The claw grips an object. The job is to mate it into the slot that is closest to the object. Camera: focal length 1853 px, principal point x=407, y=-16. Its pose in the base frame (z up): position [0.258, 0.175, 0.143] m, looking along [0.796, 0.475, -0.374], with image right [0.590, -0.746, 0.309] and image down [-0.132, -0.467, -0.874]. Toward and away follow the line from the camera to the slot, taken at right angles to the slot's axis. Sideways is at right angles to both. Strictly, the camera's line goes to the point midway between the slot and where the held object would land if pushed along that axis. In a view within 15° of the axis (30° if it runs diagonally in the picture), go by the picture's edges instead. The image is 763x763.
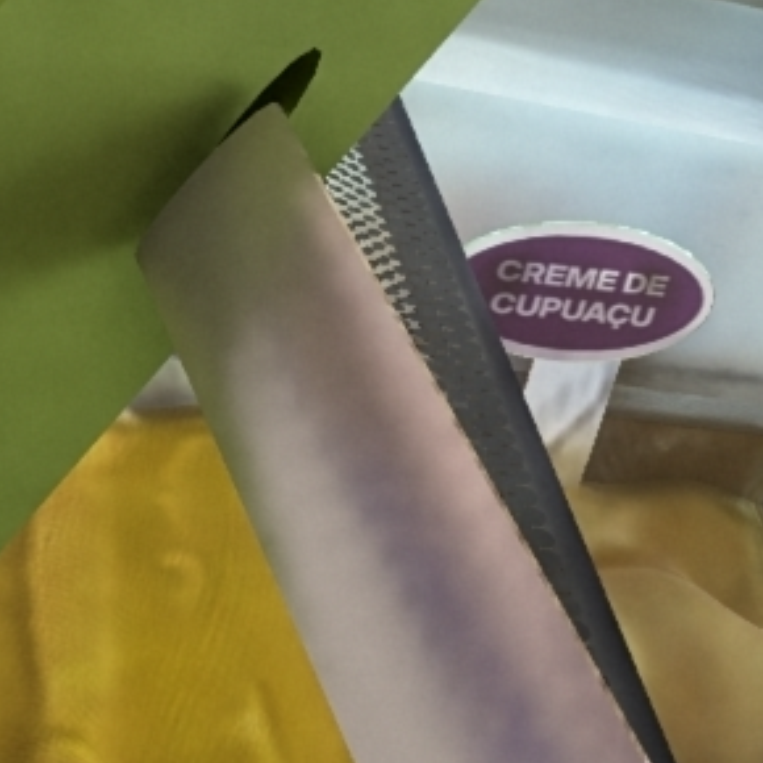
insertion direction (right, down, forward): [-0.40, -0.48, 0.78]
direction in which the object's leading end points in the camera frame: [-0.40, -0.58, 0.71]
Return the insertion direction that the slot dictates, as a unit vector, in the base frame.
[0.45, 0.89, 0.00]
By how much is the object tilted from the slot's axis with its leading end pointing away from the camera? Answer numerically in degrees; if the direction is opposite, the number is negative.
-6.8
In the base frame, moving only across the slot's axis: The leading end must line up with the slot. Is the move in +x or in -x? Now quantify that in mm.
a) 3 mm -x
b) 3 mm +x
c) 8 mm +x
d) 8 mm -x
b
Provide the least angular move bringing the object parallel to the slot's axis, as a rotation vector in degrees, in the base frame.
[-6, 3, -3]
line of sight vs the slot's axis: 39.4°
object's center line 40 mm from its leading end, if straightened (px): x=424, y=569
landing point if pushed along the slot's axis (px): x=195, y=162
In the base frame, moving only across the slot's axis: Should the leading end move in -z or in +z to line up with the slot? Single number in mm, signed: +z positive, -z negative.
3
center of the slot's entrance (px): x=249, y=136
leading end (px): x=206, y=180
